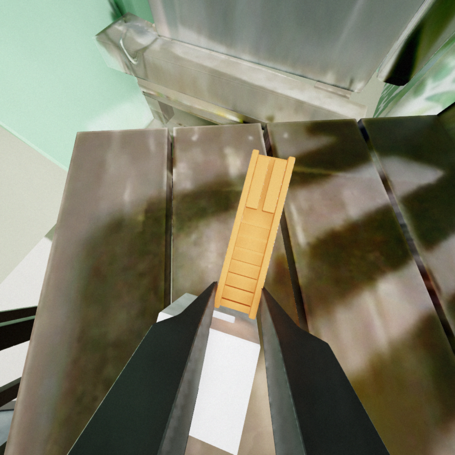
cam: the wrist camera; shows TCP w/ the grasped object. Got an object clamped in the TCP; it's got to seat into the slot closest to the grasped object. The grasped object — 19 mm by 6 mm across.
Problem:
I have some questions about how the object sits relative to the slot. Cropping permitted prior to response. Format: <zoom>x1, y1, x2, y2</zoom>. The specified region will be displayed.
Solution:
<zoom>120, 170, 340, 390</zoom>
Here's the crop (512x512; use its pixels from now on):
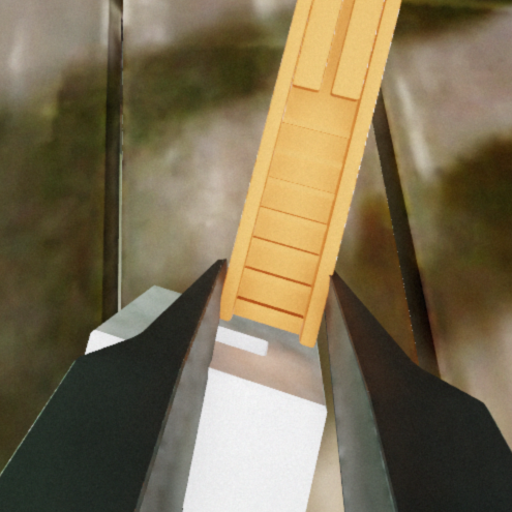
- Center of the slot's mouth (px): [218, 333]
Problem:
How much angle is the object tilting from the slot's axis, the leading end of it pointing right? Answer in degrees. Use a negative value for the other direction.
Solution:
-1
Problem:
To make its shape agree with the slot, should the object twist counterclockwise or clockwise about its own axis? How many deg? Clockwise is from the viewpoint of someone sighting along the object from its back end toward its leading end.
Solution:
Clockwise, 2°
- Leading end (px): [264, 326]
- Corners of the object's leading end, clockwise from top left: [220, 305], [312, 334], [314, 350], [214, 318]
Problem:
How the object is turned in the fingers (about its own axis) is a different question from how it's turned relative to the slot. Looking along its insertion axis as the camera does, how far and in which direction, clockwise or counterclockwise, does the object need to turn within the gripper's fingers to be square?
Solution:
It needs to turn 2° counterclockwise in the fingers.
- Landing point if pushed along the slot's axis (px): [260, 347]
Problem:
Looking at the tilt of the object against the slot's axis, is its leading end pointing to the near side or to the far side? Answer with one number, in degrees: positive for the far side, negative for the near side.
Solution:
4
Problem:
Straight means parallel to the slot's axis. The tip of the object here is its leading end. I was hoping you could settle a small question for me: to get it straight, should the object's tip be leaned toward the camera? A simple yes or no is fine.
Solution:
Yes
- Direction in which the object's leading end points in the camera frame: [-0.25, 0.97, -0.03]
